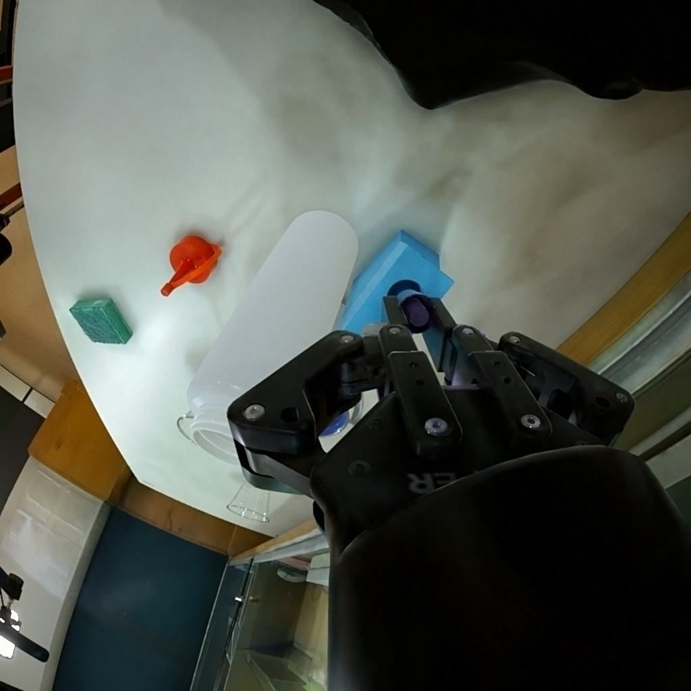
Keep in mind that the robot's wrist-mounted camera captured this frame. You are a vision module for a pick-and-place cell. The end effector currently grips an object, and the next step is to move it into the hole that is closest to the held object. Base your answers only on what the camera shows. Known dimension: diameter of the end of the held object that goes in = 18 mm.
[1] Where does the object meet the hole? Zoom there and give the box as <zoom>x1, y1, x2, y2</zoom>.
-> <zoom>360, 250, 460, 350</zoom>
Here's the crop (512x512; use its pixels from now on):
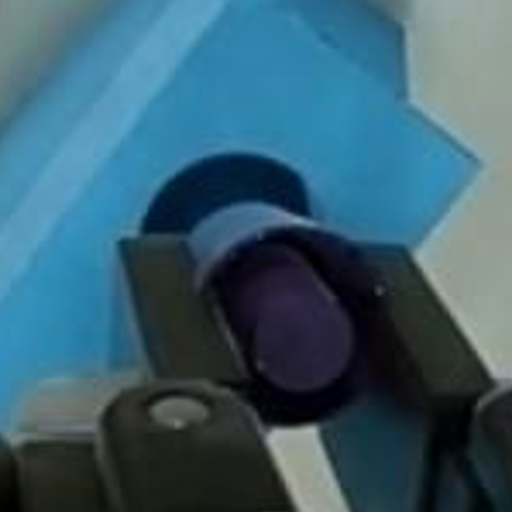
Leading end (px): (249, 277)
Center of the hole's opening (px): (236, 250)
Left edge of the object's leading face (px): (173, 276)
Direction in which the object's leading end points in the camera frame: [0.01, -0.32, 0.95]
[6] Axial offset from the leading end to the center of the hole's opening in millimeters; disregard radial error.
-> Hard to tell when looking along the axis: about 1 to 21 mm. A side view would help.
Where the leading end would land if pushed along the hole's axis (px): (235, 251)
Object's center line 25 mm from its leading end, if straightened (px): (284, 343)
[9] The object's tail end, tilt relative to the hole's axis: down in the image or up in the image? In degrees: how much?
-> Up, 2°
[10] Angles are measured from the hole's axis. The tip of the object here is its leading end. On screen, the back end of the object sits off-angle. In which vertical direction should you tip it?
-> Down
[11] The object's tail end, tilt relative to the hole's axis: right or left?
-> Right
